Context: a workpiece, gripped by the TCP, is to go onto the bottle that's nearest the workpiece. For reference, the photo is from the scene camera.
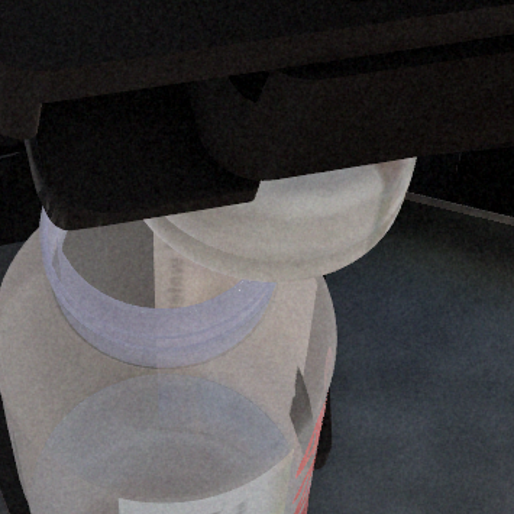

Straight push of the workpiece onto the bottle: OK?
Not yet. Swing the workpiece's rear end 6 degrees left, pivoting on its leading end. Shift the workpiece 14.1 mm left and 5.4 mm toward the camera. Then guide it straight on.
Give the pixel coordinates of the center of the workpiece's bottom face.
(262, 159)
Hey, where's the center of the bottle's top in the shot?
(163, 208)
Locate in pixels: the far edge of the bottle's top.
(168, 107)
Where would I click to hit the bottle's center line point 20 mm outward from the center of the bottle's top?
(162, 135)
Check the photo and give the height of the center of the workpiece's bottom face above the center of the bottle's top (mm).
5.8 mm
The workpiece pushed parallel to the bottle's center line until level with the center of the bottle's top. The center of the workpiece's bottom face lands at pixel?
(260, 180)
